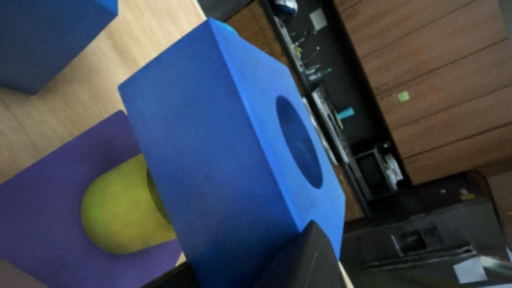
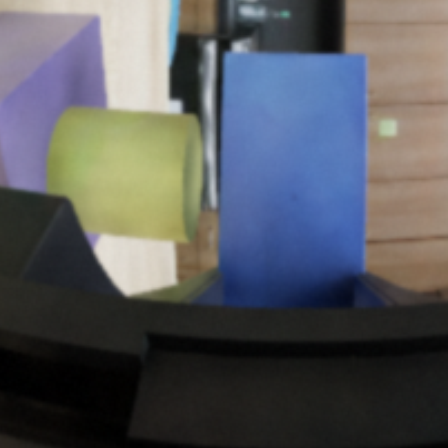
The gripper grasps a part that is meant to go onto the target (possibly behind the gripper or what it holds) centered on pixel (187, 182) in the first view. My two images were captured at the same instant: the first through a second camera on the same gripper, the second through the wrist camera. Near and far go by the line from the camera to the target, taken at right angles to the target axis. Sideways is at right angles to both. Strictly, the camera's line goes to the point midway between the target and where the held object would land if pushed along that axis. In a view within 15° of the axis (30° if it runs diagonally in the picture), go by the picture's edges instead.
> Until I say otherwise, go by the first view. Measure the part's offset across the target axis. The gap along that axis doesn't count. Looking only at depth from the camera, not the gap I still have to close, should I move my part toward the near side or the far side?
Toward the near side.
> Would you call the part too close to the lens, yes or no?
No
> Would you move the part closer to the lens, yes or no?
Yes
